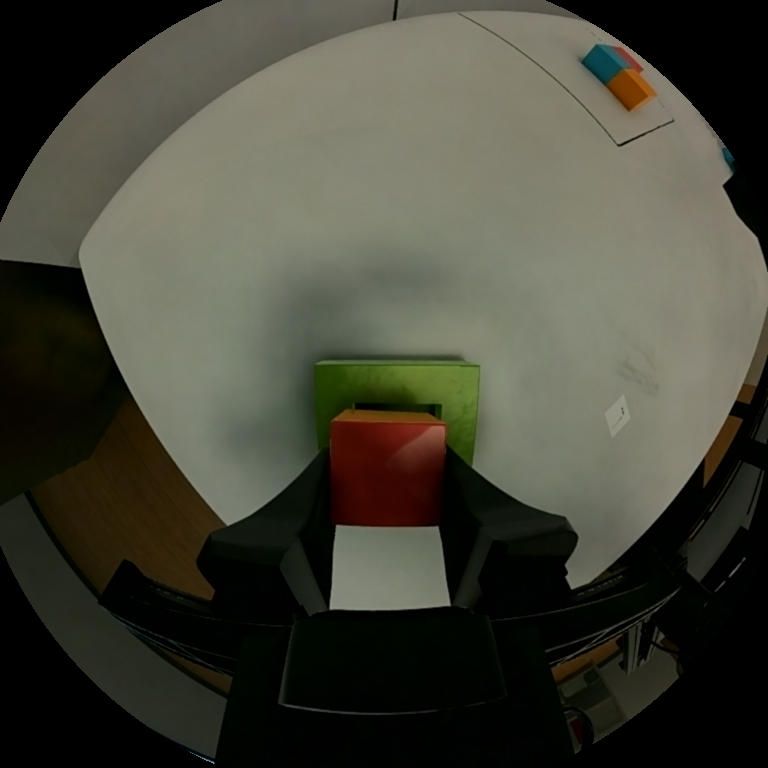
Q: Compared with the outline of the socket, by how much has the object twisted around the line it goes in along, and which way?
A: Clockwise, 2°.
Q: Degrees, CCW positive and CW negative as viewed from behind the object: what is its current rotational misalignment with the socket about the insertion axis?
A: -2°
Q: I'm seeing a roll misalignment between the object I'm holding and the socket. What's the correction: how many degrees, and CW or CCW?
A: 2° CCW
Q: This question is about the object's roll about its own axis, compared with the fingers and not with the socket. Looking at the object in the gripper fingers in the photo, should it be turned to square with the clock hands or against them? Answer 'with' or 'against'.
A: against
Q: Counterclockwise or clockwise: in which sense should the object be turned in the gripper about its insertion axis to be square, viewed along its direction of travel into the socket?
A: Counterclockwise
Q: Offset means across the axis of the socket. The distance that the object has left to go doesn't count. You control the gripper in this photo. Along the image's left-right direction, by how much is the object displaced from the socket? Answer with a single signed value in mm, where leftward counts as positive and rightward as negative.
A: +6 mm
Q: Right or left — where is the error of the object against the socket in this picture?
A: Left
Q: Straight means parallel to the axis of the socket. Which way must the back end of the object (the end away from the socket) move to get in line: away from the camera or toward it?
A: Away from the camera
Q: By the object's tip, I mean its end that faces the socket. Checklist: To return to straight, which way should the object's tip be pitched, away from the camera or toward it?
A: The tip should be pitched 9° toward the camera.
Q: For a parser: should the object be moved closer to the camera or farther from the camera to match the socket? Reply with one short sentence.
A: It should be moved farther from the camera.
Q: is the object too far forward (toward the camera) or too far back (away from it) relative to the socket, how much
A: too far forward, 1 mm
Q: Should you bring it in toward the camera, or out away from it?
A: Out away from it
